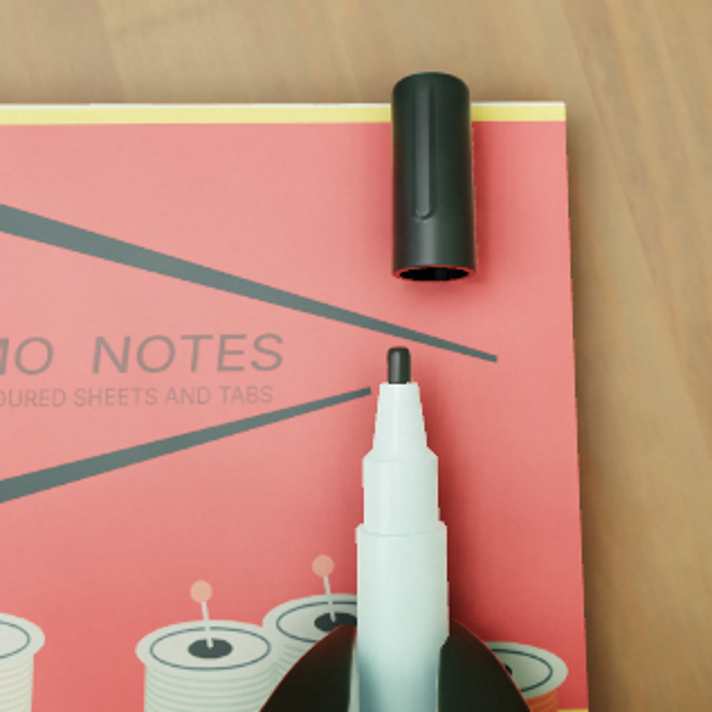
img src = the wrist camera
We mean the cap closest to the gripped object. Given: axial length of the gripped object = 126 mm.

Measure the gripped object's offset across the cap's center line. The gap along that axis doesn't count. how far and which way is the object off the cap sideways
6.2 mm left
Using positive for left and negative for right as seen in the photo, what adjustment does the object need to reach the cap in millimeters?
-6.2 mm
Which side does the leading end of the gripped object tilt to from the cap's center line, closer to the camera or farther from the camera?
Closer
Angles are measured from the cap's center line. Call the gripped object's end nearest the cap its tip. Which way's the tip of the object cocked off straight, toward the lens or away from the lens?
Toward
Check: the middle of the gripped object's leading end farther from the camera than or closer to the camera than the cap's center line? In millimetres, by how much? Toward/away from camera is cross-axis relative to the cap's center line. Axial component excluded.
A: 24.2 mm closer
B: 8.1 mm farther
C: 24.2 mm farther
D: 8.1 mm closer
D
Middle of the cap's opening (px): (434, 274)
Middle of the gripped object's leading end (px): (398, 346)
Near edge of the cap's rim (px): (435, 267)
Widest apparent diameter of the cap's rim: 69 px
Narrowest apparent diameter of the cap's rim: 14 px
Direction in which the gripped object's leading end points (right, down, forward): [-0.02, -1.00, 0.03]
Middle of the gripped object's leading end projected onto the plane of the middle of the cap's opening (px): (397, 265)
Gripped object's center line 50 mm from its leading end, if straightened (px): (402, 668)
